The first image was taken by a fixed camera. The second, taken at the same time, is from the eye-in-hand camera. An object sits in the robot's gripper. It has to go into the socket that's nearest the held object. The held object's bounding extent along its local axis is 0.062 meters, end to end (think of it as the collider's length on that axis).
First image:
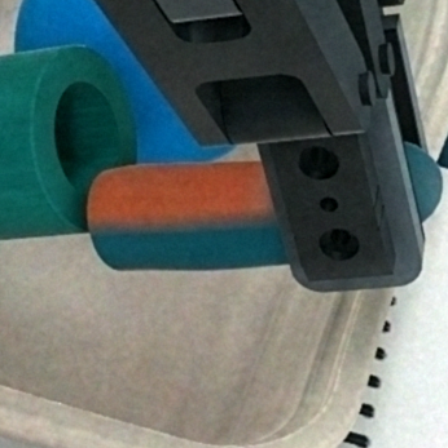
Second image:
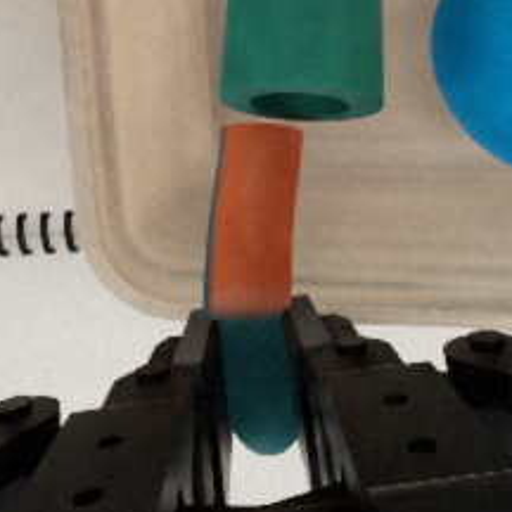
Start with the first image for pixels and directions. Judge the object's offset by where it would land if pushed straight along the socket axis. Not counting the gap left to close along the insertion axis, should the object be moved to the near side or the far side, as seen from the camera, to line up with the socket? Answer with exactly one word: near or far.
near
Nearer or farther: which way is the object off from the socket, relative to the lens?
Farther
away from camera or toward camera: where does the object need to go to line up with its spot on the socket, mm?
toward camera, 1.2 mm
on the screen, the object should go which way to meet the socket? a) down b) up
b
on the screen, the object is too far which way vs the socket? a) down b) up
a
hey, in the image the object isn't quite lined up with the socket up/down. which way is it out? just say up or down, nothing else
down
